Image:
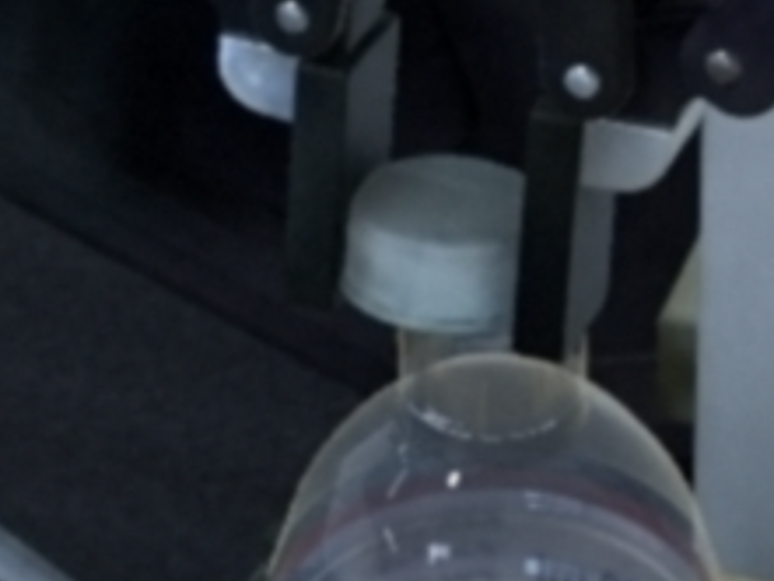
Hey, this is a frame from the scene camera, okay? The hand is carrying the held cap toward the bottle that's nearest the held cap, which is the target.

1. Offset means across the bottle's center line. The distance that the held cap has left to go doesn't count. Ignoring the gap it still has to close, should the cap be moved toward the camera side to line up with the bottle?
No
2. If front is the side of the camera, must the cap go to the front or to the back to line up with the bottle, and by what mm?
To the back, 1.8 mm.
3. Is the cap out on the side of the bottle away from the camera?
No
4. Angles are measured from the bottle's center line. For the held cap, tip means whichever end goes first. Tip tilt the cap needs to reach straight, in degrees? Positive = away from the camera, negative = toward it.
+9°
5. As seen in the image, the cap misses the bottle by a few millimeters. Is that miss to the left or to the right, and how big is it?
To the left, 6.1 mm
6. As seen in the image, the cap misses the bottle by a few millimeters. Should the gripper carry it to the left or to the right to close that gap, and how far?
To the right, 6.1 mm
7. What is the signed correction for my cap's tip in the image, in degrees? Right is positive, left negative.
3°
